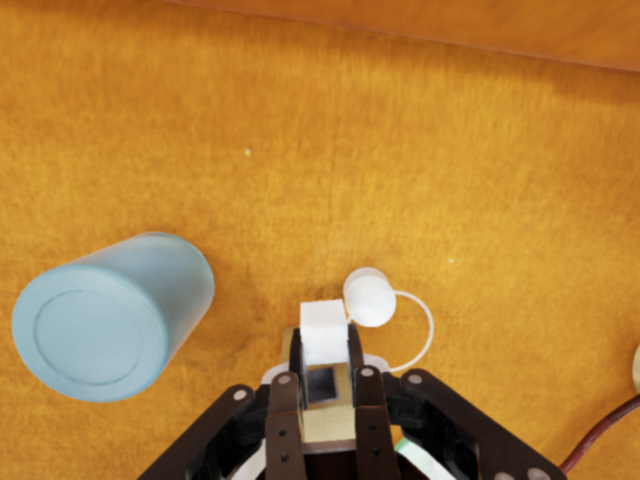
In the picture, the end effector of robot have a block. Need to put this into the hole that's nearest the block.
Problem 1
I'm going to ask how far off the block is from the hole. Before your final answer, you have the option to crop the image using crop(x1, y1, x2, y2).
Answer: crop(240, 270, 390, 420)
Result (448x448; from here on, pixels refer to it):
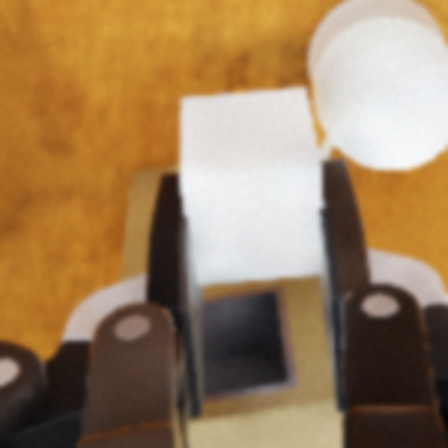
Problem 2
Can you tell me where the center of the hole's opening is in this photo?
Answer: (217, 344)
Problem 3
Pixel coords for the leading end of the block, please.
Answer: (255, 233)
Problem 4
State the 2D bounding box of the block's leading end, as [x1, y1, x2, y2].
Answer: [192, 185, 326, 287]
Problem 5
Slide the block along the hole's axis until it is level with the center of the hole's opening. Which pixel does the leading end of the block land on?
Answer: (272, 336)
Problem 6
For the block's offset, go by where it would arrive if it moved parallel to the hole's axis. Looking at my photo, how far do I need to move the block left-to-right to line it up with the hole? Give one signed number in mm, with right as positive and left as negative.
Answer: -11 mm
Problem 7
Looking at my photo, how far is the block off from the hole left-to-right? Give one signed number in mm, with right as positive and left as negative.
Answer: +11 mm
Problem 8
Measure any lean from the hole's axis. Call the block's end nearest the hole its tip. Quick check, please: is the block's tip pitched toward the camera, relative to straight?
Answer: No
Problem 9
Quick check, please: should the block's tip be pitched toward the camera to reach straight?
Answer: Yes
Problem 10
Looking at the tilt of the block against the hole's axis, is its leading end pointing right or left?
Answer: left
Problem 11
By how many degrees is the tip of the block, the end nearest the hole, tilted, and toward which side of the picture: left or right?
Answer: 3.5° to the left
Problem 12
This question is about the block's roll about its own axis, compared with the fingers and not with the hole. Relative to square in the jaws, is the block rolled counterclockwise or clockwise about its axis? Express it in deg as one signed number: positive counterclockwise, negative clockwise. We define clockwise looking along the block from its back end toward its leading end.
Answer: +0.9
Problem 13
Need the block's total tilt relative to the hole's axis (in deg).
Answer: 9.7 deg
